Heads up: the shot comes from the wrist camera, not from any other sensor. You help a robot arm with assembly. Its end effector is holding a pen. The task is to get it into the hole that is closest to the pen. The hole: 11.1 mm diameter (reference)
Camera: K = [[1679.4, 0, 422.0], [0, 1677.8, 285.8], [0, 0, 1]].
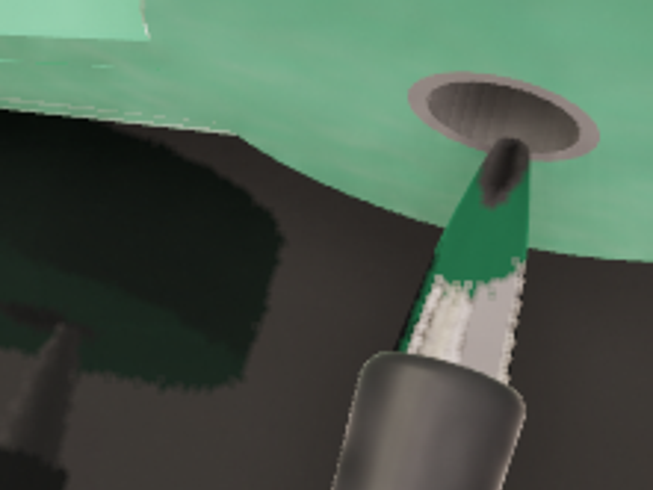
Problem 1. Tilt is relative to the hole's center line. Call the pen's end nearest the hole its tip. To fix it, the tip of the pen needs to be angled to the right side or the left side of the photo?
It needs to be angled to the left side.

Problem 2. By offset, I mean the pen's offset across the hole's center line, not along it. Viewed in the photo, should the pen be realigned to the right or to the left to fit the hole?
Left

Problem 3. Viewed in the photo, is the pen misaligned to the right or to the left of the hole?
Right

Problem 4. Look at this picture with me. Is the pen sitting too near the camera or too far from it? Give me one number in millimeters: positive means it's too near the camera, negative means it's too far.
-3.4 mm

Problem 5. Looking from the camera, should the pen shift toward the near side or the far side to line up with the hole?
Near side
